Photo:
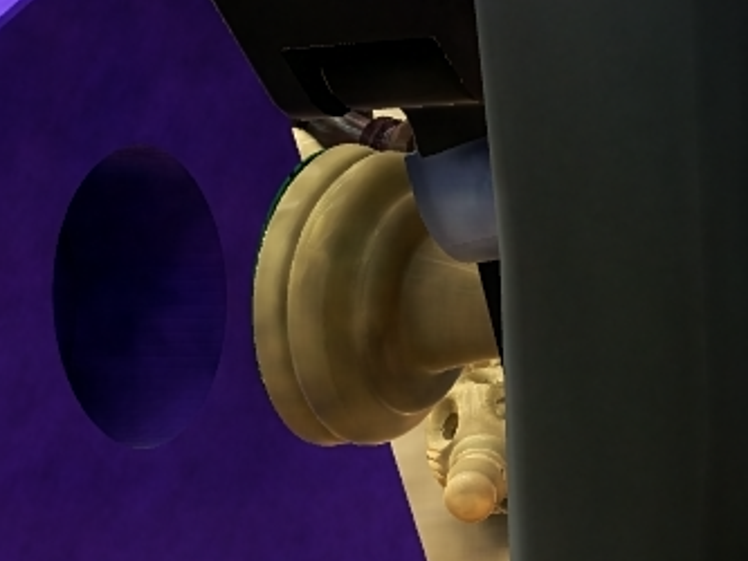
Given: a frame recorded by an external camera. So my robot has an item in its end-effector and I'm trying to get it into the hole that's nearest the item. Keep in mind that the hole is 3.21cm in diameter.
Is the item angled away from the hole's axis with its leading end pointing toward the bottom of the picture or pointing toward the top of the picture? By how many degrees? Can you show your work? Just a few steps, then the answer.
Leading end at (327, 293)
10 mm back along its center line: (411, 300)
If it were straight, that would be at (409, 291)
The difference has a component of 8.8 px toward the bottom of the picture
At about 9.83 px/mm, that's 8.8 / 9.83 = 0.9 mm
Its back end leans asin(0.9 / 10) = 5° that way, so its leading end points toward the top of the picture
So: Up, 5 degrees
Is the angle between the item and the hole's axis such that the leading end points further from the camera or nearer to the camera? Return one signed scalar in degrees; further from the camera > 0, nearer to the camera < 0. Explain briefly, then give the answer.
Leading end at (327, 293)
10 mm back along its center line: (411, 300)
If it were straight, that would be at (409, 291)
The difference has a component of 1.8 px further from the camera
At about 5.24 px/mm, that's 1.8 / 5.24 = 0.3 mm
Its back end leans asin(0.3 / 10) = 2° that way, so its leading end points nearer to the camera
So: -2
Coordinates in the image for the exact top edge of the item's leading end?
(335, 141)
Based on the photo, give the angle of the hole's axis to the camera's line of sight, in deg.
55 degrees
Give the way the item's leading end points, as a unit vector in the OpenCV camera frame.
[-0.85, -0.08, 0.53]
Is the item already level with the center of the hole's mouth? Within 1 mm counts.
No
